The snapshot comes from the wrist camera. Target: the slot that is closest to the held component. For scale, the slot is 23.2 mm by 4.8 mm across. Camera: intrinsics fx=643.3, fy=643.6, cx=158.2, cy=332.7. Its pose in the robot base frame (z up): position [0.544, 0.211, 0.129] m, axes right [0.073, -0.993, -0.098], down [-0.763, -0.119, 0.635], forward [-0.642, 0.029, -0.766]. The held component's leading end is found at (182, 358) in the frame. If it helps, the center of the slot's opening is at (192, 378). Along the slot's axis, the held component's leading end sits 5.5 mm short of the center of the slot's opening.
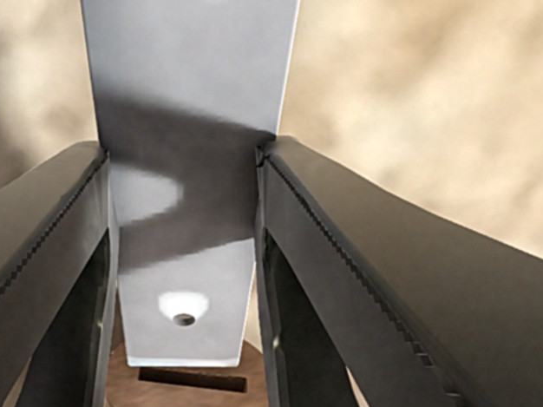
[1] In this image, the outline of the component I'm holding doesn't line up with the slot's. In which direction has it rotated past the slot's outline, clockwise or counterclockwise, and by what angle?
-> Counterclockwise, 5°.
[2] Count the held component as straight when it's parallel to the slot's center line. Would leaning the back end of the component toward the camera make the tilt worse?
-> Yes
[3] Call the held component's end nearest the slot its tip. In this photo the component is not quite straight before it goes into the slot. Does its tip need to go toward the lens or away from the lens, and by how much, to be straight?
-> Toward the lens, 19°
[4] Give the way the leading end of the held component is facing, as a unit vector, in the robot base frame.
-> [-0.95, -0.06, -0.32]
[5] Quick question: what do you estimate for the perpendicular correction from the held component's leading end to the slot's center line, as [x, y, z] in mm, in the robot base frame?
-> [0.0, -2.6, -0.1]
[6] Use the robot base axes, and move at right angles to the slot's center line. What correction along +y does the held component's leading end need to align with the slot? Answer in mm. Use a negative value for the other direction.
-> -2.6
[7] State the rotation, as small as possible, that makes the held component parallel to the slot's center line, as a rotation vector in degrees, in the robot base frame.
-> [0, 18, -4]
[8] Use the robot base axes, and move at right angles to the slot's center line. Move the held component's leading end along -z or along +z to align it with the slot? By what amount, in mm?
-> -z, 0.1 mm
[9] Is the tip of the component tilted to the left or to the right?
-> The tip is tilted to the right.
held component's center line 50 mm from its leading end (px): (186, 180)
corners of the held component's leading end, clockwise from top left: (128, 349), (237, 349), (238, 367), (127, 366)
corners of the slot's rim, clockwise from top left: (139, 364), (247, 377), (247, 393), (136, 380)
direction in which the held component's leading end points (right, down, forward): [0.02, 0.53, 0.85]
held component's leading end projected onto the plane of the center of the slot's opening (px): (180, 377)
